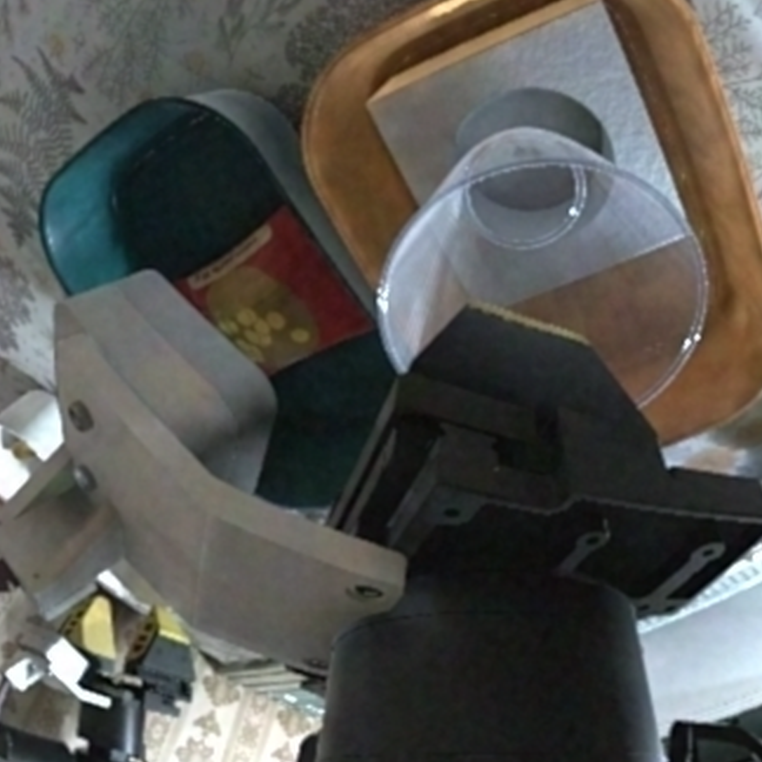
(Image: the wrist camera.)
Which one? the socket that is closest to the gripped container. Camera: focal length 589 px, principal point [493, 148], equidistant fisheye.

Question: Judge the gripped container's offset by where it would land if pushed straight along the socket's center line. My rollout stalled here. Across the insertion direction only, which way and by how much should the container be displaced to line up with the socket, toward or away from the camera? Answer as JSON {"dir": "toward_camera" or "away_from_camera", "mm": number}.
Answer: {"dir": "toward_camera", "mm": 6.4}
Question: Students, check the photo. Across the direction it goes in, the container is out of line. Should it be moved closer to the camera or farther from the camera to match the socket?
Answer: Closer
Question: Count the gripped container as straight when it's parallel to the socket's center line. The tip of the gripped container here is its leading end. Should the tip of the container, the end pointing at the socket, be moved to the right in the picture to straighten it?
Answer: Yes
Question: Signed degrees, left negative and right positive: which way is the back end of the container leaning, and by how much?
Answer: +3.3°
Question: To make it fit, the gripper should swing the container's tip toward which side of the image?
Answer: Right
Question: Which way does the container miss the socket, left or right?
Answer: left
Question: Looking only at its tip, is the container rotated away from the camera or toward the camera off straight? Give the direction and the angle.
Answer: Away from the camera, 2.6°
